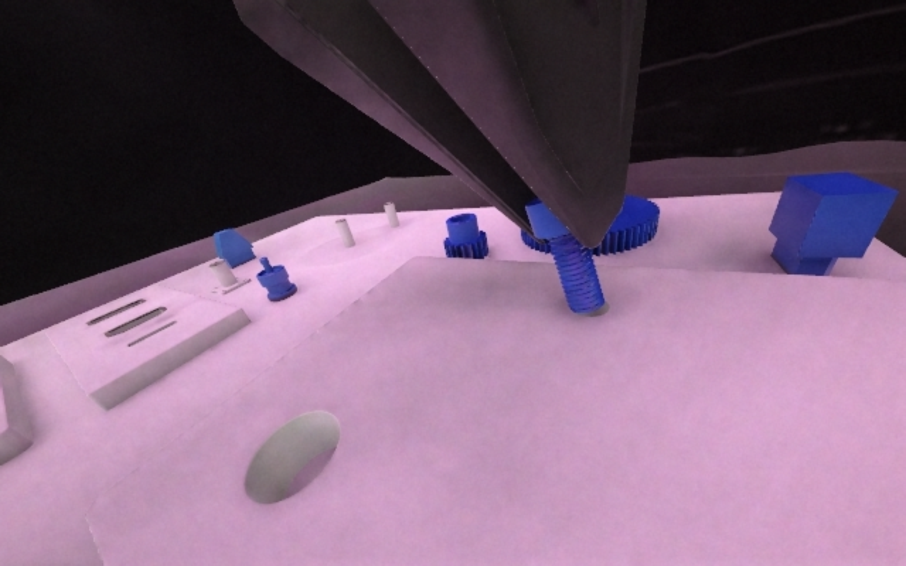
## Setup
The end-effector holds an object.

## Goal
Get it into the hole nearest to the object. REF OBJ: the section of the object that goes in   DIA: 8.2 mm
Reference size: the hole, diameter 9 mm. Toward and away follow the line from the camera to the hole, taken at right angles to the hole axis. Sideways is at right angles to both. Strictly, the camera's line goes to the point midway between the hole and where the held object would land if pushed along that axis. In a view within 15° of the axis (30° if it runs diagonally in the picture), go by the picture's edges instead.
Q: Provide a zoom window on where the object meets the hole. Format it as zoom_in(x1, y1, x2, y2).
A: zoom_in(520, 220, 690, 390)
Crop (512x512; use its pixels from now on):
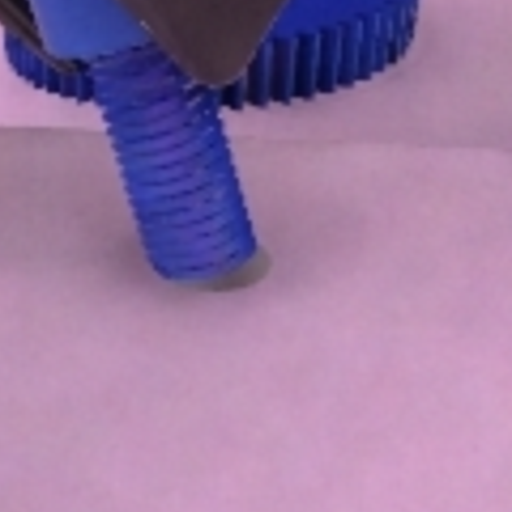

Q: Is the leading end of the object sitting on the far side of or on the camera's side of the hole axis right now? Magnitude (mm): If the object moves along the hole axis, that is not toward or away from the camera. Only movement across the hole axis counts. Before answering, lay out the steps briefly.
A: Bottom at [201, 253], hole at [209, 256]
Gap along the axis ≈ 2.9 mm
Pushed straight in, it lands at [200, 281]
Its miss has a component of 25.9 px towards the camera
Scale that way ≈ 6.9 px/mm
Offset = 25.9 / 6.9 = 3.8 mm
Answer: 3.8 mm to the camera's side

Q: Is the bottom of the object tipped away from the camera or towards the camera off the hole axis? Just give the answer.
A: towards

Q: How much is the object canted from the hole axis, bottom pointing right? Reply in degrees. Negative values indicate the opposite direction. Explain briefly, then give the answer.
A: Bottom at [201, 253]
20 mm back along its center line: [130, 27]
If it were straight, that would be at [209, 21]
The difference has a component of 80.1 px left
At about 15.05 px/mm, that's 80.1 / 15.05 = 5.3 mm
Its upper end leans asin(5.3 / 20) = 15° that way, so its bottom points right
Answer: 15
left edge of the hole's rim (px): [152, 253]
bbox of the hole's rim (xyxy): [152, 227, 269, 288]
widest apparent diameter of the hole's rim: 117 px
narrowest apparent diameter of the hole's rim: 60 px
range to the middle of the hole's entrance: 8.2 cm
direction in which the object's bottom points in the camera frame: [0.40, 0.88, 0.28]
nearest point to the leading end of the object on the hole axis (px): [210, 229]
